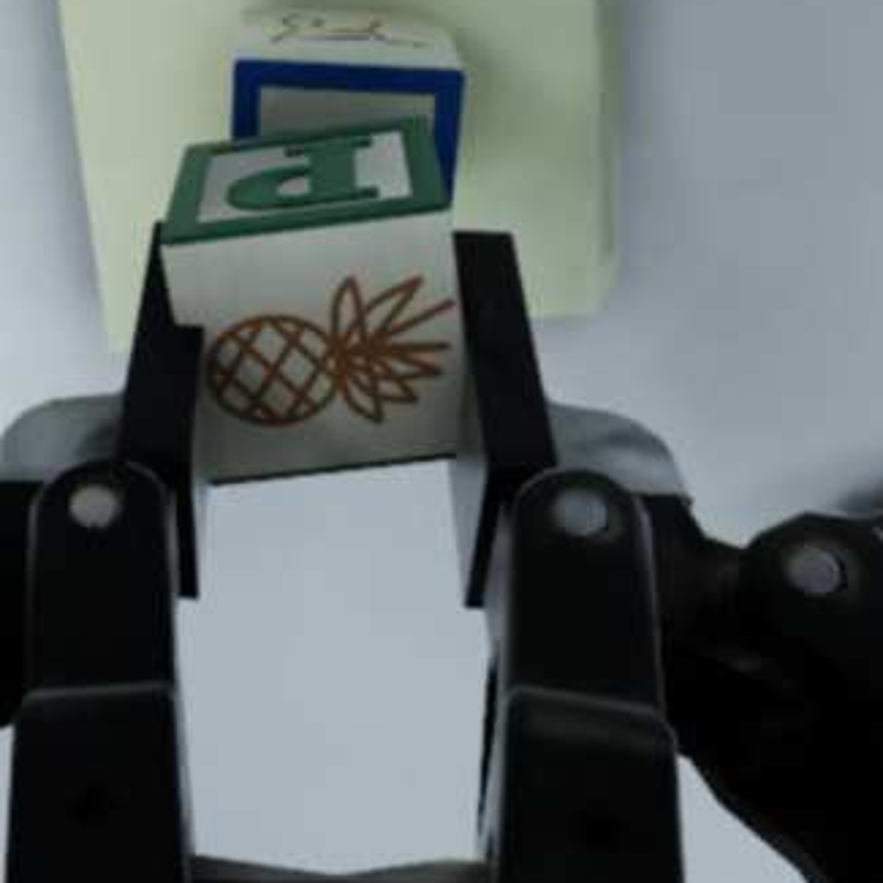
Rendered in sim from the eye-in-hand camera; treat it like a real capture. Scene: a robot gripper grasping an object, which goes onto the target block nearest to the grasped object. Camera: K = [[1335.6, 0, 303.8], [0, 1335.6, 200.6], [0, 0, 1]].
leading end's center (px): (321, 241)
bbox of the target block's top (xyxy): [227, 58, 466, 281]
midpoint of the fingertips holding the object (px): (330, 289)
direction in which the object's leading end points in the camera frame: [0.01, -0.36, 0.93]
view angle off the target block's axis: 21°
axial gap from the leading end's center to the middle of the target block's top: 10.3 mm
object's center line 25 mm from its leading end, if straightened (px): (325, 334)
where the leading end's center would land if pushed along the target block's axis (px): (320, 210)
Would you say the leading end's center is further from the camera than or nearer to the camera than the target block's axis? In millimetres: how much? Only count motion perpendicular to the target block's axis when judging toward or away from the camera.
further, 4.9 mm
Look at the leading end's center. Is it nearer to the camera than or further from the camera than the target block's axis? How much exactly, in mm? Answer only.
further, 4.9 mm
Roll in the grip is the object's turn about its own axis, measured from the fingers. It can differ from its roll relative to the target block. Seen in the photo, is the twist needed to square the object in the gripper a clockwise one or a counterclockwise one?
It's a clockwise twist.
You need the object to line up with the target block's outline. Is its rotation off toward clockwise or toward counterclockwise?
It's off toward counterclockwise.
